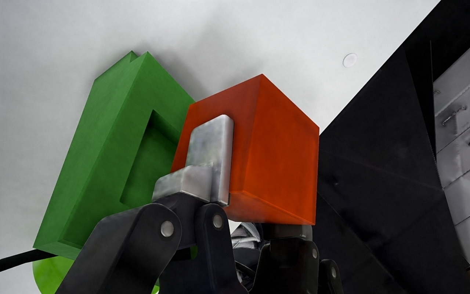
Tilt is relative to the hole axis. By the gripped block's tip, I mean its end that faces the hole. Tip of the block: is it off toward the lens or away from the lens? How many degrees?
Away from the lens, 15°
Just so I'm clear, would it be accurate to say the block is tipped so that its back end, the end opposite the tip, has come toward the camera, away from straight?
Yes
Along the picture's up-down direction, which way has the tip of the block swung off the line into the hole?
Upward
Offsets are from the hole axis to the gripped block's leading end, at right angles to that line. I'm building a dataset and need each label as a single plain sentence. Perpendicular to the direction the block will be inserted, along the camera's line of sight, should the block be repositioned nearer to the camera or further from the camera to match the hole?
It should be repositioned nearer to the camera.
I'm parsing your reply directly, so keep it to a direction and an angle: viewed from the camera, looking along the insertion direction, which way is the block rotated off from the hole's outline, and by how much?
counterclockwise 8°
